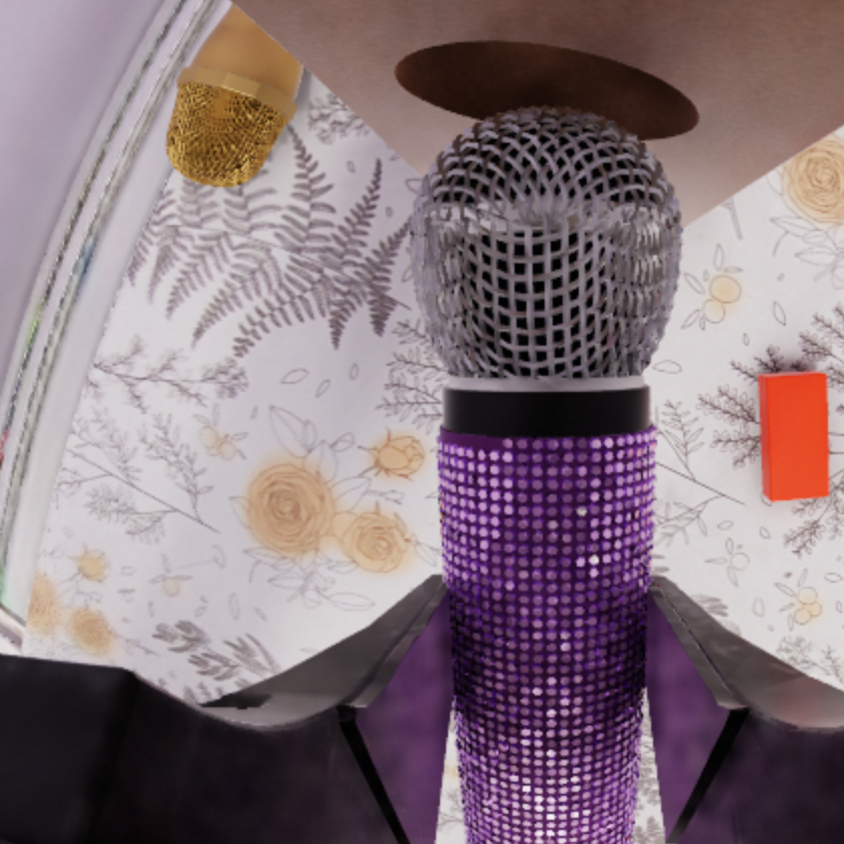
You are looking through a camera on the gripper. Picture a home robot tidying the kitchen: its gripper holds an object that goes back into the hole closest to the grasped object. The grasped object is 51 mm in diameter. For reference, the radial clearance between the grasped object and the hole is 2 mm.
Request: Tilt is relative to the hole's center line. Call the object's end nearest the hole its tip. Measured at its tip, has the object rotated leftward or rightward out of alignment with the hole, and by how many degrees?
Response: Leftward, 9°
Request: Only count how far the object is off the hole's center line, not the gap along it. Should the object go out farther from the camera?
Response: No
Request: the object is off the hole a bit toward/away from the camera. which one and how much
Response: away, 7.8 mm
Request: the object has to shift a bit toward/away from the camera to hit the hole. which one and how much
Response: toward, 7.8 mm
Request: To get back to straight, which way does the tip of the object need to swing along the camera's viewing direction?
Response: Toward the camera
